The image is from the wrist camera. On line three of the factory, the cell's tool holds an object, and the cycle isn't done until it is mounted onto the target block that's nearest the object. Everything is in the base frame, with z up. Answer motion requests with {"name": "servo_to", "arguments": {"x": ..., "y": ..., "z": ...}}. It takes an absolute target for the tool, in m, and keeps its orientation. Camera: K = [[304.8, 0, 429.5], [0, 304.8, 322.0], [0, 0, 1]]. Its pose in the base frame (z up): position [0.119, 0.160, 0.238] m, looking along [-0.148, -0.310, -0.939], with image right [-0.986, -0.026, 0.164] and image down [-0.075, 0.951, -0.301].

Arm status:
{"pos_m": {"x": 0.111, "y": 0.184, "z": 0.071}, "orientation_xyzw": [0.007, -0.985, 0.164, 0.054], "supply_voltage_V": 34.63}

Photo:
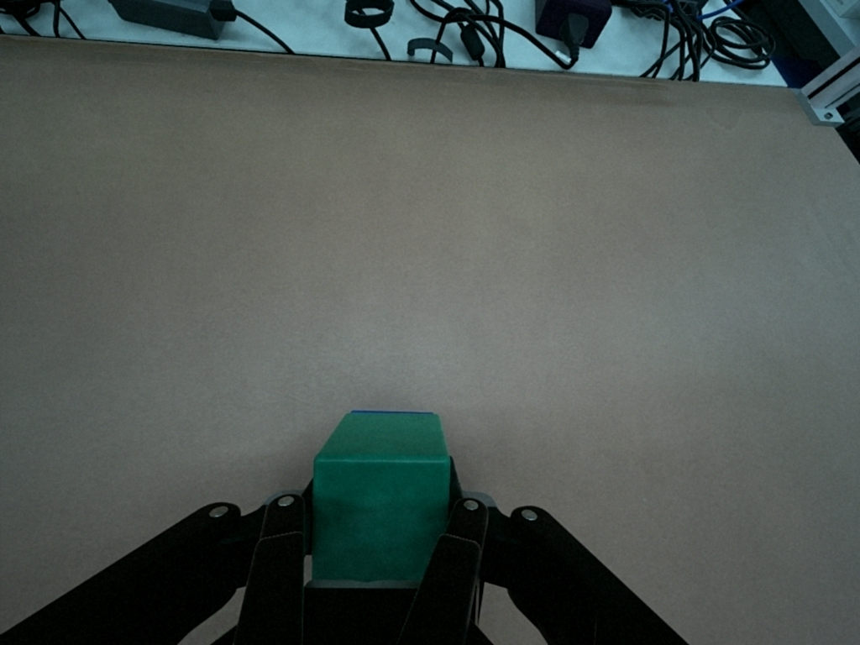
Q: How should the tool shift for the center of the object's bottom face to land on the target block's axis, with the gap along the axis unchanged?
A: {"name": "servo_to", "arguments": {"x": 0.111, "y": 0.184, "z": 0.071}}
